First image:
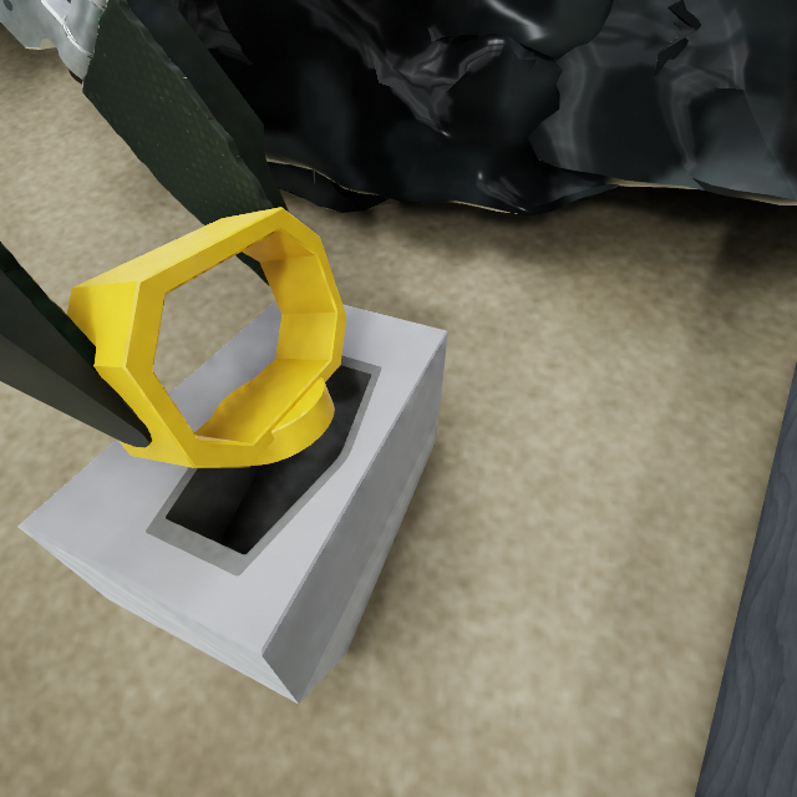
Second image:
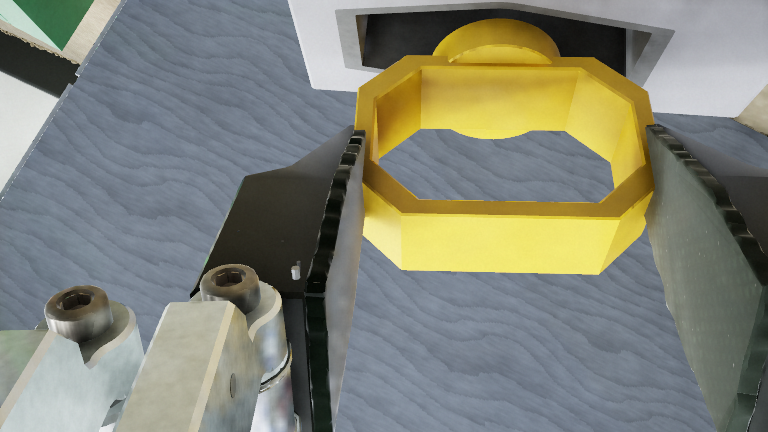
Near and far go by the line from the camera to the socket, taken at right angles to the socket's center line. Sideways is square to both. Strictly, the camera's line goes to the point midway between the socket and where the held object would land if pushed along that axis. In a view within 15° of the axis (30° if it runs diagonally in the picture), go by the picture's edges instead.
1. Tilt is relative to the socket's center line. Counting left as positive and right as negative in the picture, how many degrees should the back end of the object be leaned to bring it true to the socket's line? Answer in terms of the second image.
5°
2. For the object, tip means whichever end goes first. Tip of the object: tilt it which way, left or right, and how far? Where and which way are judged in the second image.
5° to the right
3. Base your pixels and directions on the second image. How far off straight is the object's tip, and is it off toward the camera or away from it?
17°, away from the camera
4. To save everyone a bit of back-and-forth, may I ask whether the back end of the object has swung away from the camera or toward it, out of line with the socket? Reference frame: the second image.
Toward
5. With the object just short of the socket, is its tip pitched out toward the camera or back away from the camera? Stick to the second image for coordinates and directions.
Back away from the camera
